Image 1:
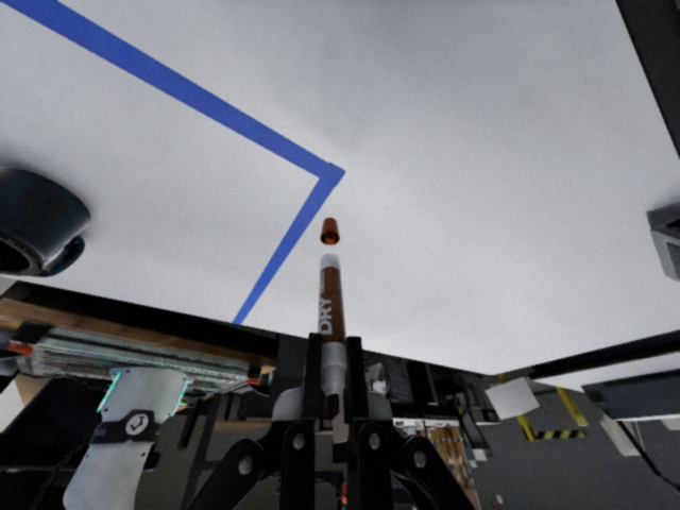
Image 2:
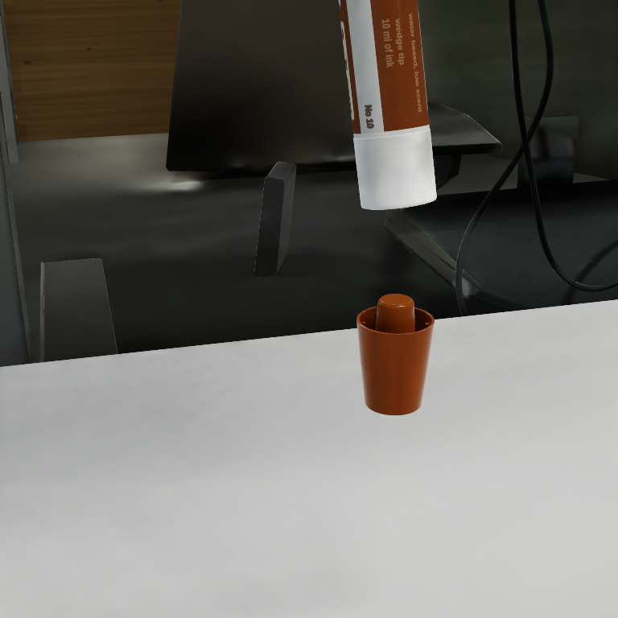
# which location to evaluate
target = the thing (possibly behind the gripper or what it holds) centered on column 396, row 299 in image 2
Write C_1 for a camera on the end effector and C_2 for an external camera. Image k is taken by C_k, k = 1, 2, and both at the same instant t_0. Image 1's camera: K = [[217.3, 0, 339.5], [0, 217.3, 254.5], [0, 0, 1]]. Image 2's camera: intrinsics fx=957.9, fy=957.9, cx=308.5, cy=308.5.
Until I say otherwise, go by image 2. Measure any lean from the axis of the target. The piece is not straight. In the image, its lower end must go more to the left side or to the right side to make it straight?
left
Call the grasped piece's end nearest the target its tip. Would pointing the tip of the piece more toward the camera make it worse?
Yes
